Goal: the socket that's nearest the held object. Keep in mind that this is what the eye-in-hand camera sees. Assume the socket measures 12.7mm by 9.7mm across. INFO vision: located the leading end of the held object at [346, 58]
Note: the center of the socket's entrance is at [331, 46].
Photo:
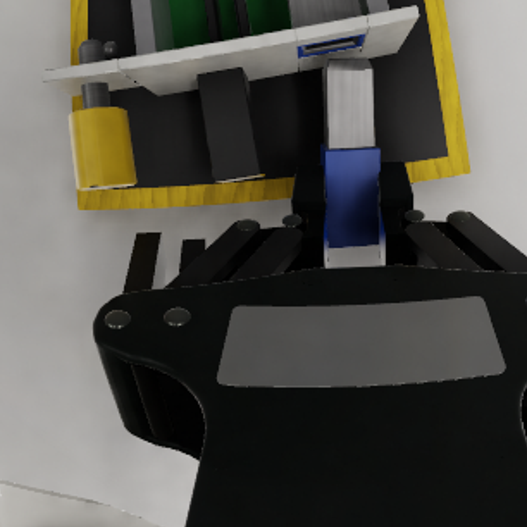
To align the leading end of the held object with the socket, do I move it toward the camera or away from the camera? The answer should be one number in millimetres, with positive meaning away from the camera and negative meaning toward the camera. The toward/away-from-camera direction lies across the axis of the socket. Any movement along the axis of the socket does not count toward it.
-6.1
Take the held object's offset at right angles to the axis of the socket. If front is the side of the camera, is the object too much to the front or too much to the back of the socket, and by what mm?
Too much to the back, 6.1 mm.
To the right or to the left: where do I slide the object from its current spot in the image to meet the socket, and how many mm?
To the left, 3.3 mm
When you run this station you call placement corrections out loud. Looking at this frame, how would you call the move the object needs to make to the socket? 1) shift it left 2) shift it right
1
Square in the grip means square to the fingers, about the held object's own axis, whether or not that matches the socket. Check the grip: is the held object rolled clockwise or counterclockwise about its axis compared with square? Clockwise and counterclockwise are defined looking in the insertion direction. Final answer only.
clockwise
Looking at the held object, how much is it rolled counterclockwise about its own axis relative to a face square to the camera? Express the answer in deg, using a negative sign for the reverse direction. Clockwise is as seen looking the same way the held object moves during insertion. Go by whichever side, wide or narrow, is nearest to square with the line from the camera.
-7.8
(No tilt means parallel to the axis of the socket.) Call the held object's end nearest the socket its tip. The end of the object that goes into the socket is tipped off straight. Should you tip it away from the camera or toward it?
away
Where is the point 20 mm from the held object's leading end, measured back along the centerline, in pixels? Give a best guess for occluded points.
[349, 134]
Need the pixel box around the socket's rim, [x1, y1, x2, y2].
[304, 36, 359, 56]
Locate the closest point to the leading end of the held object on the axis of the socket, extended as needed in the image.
[333, 56]
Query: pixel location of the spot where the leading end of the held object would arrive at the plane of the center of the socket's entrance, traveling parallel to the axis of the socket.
[344, 48]
